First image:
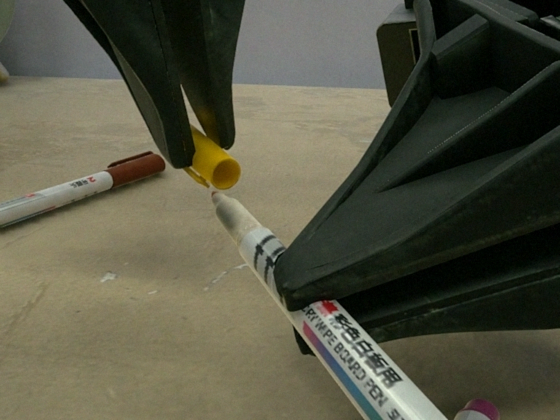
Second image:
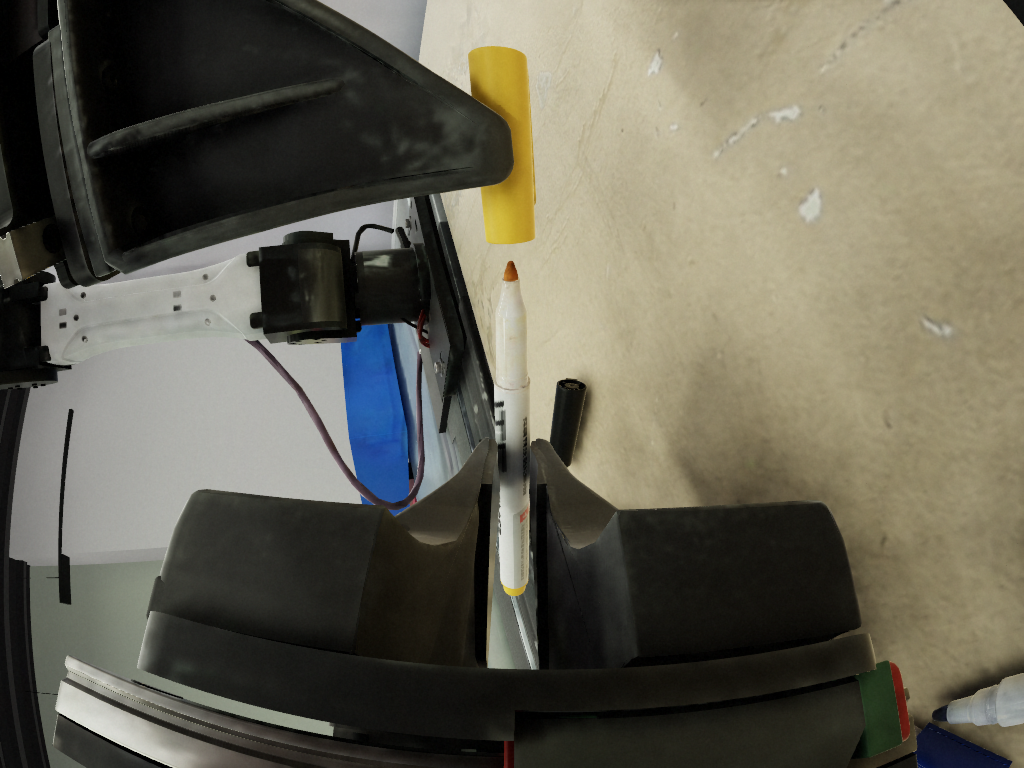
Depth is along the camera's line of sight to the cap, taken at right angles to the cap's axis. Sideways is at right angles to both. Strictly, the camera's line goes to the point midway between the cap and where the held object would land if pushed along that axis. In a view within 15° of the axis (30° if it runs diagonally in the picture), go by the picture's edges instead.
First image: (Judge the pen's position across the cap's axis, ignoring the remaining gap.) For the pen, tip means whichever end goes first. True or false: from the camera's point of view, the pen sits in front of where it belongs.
True
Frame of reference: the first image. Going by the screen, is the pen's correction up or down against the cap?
The correction is up on the screen.
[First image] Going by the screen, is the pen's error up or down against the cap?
The error is down on the screen.
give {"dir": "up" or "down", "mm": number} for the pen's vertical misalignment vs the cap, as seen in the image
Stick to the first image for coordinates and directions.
{"dir": "down", "mm": 6.9}
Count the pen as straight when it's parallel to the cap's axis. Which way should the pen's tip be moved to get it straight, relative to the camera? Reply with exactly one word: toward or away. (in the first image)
toward
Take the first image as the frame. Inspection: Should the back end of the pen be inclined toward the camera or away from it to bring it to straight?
The back end should be inclined 6° away from the camera.
